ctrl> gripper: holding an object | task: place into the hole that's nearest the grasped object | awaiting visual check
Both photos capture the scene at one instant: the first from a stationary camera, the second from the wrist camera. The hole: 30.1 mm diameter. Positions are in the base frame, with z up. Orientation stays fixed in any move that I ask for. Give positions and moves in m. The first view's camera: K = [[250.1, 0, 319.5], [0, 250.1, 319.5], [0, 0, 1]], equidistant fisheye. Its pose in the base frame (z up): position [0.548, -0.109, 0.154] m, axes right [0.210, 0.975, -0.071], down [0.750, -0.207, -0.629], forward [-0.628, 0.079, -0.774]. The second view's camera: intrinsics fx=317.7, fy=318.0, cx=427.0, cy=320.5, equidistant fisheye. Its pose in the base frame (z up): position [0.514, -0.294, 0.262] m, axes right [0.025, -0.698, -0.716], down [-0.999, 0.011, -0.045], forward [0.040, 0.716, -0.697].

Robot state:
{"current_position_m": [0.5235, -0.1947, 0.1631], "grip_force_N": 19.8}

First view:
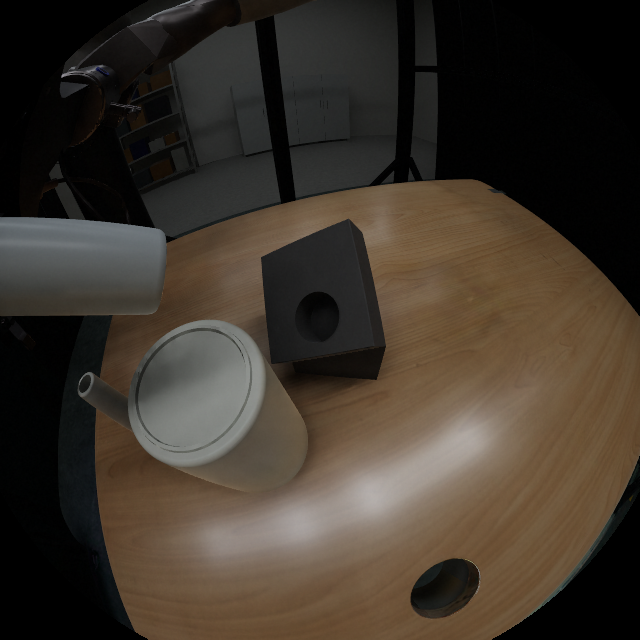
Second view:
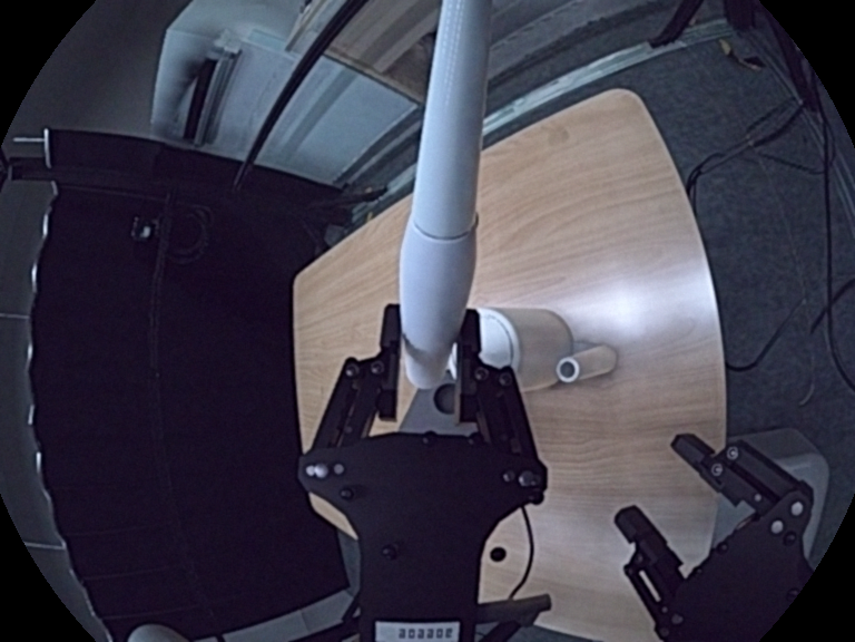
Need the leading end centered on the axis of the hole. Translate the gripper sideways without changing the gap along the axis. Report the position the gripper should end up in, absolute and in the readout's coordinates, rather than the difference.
[0.5235, -0.1998, 0.1594]
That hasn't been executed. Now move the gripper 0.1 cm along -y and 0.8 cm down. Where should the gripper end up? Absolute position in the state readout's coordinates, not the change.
[0.5235, -0.1957, 0.1551]
